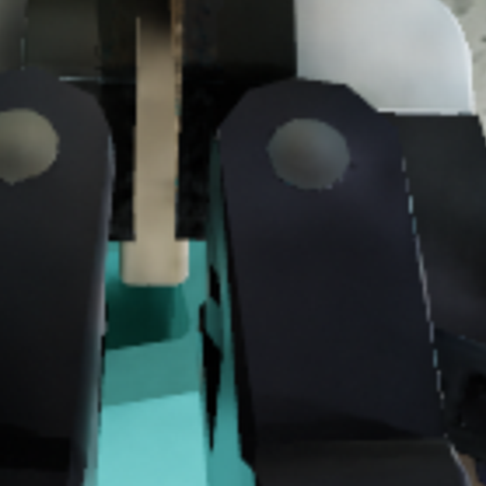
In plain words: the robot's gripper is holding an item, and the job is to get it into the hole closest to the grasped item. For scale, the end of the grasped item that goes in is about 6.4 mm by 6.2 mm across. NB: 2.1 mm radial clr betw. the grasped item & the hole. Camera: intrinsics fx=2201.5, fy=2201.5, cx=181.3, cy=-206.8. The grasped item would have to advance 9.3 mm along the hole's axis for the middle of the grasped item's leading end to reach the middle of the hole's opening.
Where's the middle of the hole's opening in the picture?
(128, 297)
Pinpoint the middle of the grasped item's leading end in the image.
(153, 255)
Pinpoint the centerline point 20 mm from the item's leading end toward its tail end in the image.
(155, 146)
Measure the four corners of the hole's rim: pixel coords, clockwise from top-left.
(65, 259), (172, 243), (193, 337), (83, 354)
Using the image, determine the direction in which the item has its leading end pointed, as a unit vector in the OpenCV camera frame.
[-0.02, 0.63, 0.78]
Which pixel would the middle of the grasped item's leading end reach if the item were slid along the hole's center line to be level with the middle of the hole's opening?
(151, 311)
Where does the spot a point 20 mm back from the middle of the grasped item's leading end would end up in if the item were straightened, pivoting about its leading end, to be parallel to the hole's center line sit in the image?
(156, 122)
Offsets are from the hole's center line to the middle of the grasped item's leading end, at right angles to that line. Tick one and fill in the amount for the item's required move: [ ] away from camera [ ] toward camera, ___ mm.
Away from camera, 2 mm
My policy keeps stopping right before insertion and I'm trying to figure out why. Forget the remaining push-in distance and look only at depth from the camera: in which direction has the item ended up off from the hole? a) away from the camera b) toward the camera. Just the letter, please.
b
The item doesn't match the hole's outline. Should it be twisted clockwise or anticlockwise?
anticlockwise
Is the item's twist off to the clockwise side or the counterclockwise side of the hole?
clockwise
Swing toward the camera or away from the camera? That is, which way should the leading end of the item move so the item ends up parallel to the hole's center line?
toward
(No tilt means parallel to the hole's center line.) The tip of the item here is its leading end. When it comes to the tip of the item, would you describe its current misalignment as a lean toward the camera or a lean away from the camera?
Away
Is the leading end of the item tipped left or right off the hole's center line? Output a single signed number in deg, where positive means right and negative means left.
0
